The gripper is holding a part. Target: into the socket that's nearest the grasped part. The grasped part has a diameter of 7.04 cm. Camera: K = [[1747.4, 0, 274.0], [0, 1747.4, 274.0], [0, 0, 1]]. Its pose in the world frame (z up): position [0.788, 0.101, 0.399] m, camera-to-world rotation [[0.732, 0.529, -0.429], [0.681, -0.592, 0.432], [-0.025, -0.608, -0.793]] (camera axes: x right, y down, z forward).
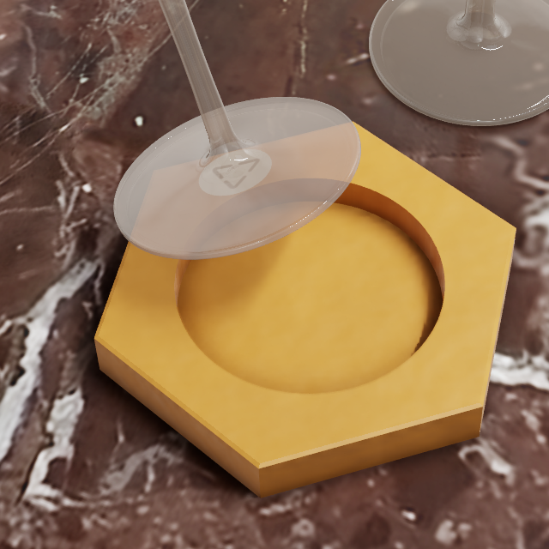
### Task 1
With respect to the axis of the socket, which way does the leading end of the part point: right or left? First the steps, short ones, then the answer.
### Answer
Leading end at (237, 177)
50 mm back along its center line: (180, 23)
If it were straight, that would be at (228, 47)
The difference has a component of 48.9 px left
At about 3.93 px/mm, that's 48.9 / 3.93 = 12.4 mm
Its rear end leans asin(12.4 / 50) = 14° that way, so its leading end points right
Answer: right

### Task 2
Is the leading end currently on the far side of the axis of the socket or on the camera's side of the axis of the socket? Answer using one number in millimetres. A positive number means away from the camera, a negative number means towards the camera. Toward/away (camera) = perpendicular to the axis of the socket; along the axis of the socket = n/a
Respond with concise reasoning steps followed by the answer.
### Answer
Leading end at (237, 177), socket at (309, 280)
Gap along the axis ≈ 19.7 mm
Pushed straight in, it lands at (240, 223)
Its miss has a component of 60.5 px away from the camera
Scale that way ≈ 2.81 px/mm
Offset = 60.5 / 2.81 = 21.5 mm
Answer: 21.5

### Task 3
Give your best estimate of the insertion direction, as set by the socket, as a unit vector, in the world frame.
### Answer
[0.00, 0.00, -1.00]

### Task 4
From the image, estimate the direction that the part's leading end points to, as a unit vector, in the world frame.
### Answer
[0.35, 0.00, -0.94]

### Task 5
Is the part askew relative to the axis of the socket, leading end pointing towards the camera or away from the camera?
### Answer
towards

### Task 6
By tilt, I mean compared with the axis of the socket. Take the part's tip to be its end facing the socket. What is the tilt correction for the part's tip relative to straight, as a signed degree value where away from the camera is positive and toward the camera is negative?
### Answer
+15°
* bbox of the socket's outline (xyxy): [174, 178, 444, 393]
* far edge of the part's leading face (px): (243, 107)
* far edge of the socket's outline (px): (303, 178)
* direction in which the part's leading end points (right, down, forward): [0.28, 0.76, 0.59]
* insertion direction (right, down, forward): [0.03, 0.61, 0.79]
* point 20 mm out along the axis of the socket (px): (308, 235)
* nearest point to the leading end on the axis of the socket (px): (308, 236)
